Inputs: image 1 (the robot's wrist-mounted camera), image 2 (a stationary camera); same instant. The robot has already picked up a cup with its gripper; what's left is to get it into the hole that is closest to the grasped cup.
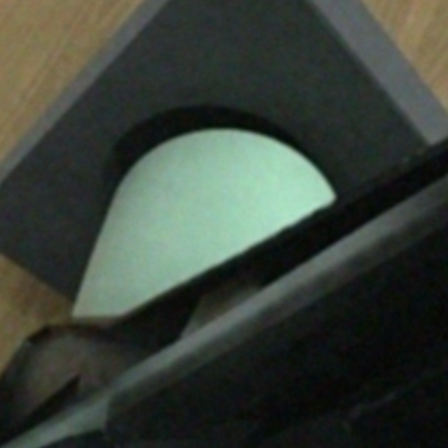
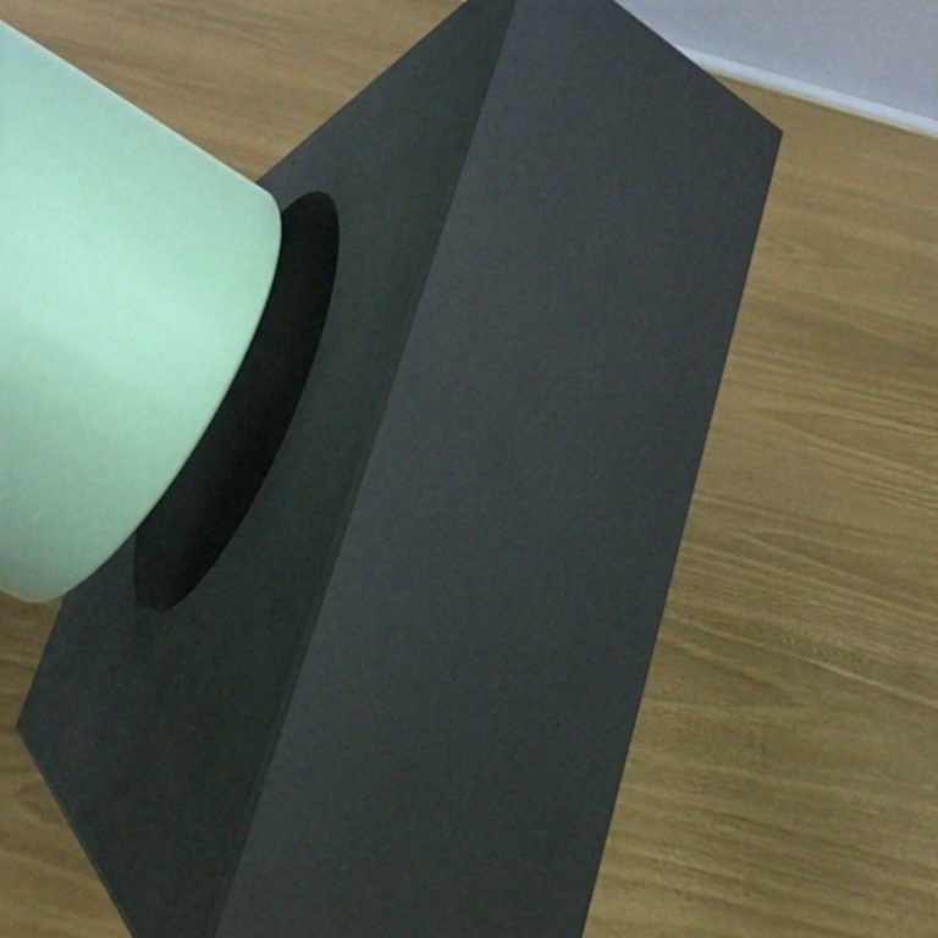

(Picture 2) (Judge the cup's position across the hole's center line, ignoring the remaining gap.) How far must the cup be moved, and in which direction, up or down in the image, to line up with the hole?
4.0 mm up

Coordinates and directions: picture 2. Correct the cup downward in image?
No

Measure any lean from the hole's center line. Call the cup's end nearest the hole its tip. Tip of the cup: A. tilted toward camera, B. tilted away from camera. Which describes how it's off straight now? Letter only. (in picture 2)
B

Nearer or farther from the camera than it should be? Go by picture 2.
nearer

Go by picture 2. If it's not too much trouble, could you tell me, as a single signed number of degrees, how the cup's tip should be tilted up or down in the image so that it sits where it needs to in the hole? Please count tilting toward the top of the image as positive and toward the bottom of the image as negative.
+8°

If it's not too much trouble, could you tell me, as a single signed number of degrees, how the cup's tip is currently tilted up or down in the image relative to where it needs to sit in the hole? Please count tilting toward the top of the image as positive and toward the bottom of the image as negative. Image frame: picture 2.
-8°

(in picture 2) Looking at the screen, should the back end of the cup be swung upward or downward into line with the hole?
downward
